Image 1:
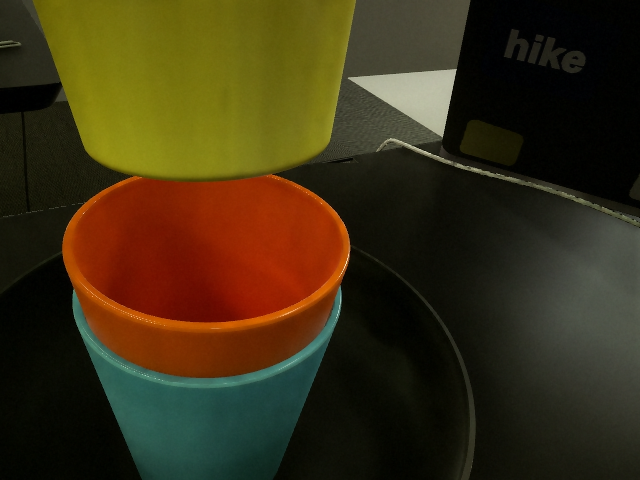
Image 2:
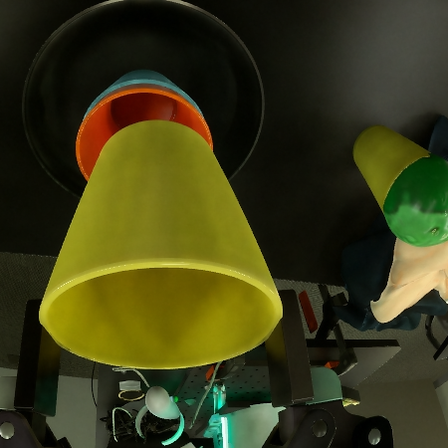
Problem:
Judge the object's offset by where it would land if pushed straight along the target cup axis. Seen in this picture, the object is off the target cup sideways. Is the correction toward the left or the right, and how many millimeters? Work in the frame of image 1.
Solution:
Toward the right, 0.7 mm
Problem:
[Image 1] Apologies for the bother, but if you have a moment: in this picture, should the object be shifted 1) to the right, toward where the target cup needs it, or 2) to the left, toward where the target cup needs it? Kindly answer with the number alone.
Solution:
1
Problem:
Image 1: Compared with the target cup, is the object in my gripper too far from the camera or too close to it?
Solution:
It's too close to the camera.
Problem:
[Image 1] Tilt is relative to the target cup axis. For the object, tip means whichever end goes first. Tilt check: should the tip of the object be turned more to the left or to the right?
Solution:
left
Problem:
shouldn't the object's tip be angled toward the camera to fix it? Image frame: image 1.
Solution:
no
